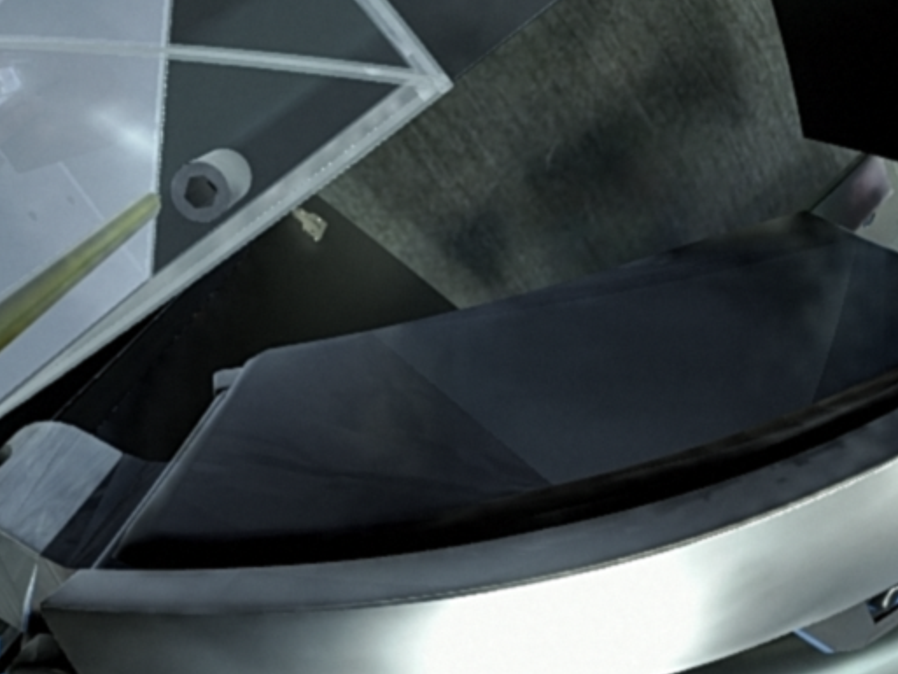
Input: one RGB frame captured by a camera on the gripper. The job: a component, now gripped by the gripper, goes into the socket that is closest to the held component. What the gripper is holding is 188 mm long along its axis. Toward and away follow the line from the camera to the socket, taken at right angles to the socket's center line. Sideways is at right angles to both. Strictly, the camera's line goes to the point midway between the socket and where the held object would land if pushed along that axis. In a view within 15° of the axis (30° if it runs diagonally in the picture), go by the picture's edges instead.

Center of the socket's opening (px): [199, 192]
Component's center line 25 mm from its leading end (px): [134, 215]
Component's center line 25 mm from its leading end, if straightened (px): [128, 213]
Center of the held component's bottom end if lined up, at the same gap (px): [168, 211]
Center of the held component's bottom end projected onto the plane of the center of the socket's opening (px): [191, 178]
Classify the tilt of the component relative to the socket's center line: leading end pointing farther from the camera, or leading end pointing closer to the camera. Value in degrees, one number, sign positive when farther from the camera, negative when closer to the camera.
3
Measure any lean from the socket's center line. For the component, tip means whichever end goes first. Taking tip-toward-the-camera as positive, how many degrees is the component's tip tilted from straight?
-3 degrees
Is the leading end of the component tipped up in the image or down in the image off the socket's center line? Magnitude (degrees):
3 deg up
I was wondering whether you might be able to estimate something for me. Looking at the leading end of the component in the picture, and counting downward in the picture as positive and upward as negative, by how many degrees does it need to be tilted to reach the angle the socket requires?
+3°
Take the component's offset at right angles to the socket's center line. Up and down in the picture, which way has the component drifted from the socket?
Up
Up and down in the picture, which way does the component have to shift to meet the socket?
Down
